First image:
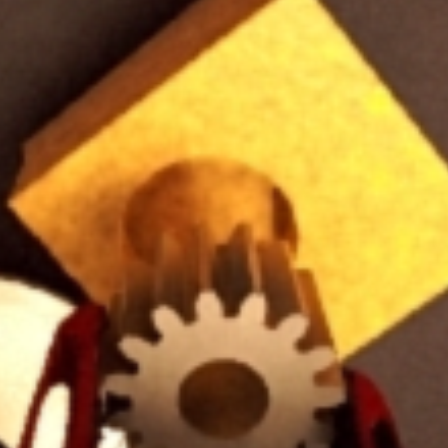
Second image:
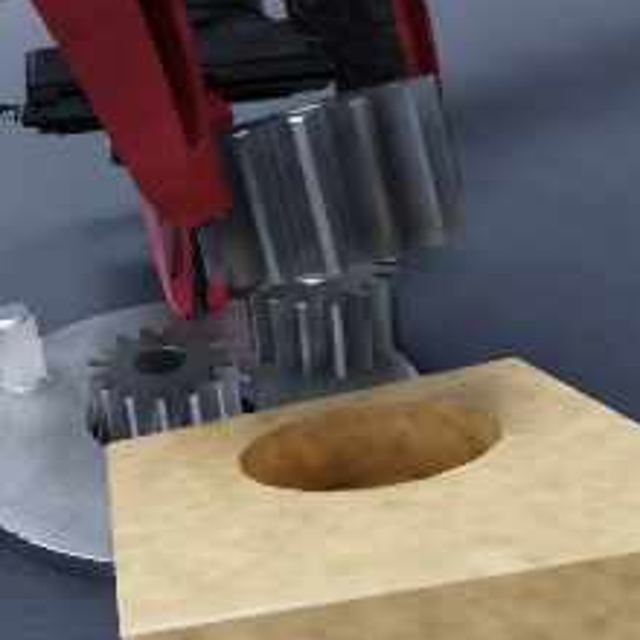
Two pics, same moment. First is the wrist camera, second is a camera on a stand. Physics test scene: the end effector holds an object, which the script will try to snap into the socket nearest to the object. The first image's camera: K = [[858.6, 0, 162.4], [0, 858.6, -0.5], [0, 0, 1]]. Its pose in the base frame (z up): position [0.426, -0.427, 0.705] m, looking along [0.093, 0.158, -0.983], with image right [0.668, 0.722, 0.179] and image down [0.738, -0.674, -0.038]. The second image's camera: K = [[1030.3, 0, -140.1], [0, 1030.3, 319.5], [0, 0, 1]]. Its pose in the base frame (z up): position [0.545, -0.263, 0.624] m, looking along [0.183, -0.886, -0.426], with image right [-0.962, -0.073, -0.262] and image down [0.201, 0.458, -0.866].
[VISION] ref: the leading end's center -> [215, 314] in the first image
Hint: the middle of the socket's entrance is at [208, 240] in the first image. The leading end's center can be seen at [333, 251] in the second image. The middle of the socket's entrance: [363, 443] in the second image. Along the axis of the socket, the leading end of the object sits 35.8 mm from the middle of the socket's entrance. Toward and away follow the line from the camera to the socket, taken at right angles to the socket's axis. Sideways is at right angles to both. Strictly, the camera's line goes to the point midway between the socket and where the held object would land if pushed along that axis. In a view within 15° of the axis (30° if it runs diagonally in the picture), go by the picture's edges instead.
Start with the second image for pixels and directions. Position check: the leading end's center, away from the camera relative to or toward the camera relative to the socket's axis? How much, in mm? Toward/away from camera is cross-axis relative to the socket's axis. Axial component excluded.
Toward, 1.2 mm
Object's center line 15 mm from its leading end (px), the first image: [220, 362]
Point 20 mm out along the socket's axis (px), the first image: [212, 284]
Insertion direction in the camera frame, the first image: [0.01, -0.21, 0.98]
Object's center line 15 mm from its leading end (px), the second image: [312, 169]
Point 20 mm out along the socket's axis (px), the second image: [338, 338]
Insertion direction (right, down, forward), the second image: [0.28, 0.95, 0.13]
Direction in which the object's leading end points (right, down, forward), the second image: [0.29, 0.95, 0.12]
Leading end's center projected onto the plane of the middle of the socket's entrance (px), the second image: [377, 443]
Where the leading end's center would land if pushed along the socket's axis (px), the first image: [208, 230]
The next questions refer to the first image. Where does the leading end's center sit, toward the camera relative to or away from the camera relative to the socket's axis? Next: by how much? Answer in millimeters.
Toward, 2.6 mm
